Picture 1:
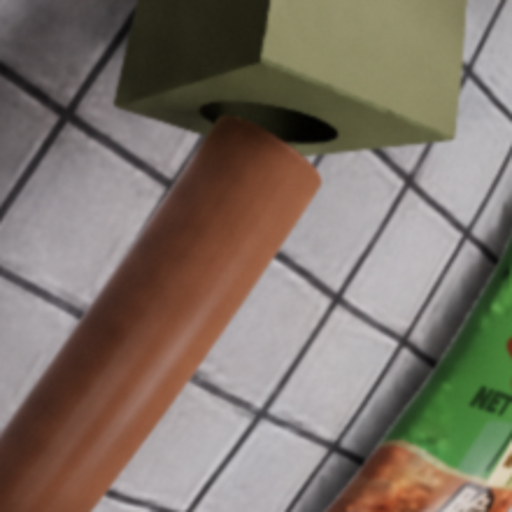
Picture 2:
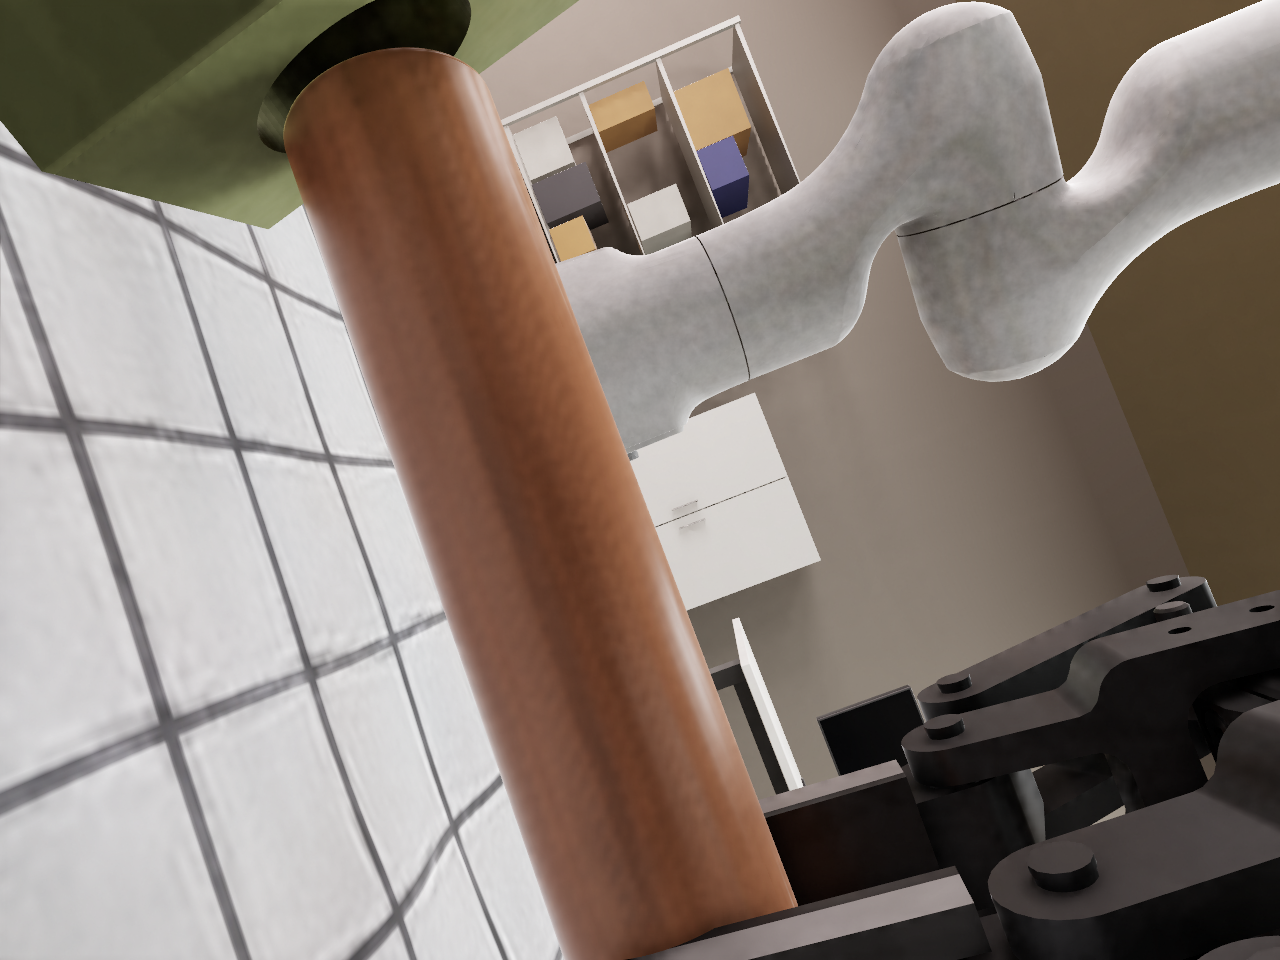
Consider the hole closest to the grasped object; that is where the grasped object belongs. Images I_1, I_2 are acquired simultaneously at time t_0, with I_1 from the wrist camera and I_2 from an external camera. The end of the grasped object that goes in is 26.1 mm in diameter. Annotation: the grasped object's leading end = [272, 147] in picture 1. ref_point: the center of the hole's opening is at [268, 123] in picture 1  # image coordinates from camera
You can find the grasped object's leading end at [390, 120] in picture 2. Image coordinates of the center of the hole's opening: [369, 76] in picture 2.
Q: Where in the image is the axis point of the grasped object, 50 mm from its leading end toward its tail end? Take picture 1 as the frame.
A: [137, 344]
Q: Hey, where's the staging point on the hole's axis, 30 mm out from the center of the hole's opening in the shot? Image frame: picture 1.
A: [241, 265]
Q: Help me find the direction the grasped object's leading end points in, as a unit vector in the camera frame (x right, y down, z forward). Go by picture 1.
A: [0.57, -0.82, 0.07]
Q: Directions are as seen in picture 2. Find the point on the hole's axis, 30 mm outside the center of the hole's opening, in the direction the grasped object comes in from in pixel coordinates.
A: [517, 290]
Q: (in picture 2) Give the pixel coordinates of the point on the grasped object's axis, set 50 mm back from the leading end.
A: [525, 493]
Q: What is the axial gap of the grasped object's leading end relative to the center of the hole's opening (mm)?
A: 4.3 mm
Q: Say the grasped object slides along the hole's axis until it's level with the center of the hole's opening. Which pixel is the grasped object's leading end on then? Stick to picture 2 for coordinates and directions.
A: [368, 89]
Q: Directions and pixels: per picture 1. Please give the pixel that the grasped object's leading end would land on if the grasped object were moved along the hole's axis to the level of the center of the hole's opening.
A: [276, 128]
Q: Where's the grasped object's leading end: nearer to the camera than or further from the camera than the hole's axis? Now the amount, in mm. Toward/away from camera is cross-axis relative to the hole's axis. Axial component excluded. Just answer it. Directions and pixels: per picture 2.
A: further, 3.1 mm
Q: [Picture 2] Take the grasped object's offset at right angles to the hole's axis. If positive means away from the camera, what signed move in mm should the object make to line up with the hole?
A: -3.1 mm
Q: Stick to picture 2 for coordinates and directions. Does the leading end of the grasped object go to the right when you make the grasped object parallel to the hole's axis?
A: no
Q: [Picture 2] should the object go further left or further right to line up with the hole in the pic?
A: further right
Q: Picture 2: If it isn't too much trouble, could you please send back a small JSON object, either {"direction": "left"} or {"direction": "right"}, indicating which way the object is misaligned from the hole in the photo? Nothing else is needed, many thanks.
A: {"direction": "left"}
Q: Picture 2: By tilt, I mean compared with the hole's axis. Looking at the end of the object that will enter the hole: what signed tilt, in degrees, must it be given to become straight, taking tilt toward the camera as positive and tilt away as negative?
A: 18°
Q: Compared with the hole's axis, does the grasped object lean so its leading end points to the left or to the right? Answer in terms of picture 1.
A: right
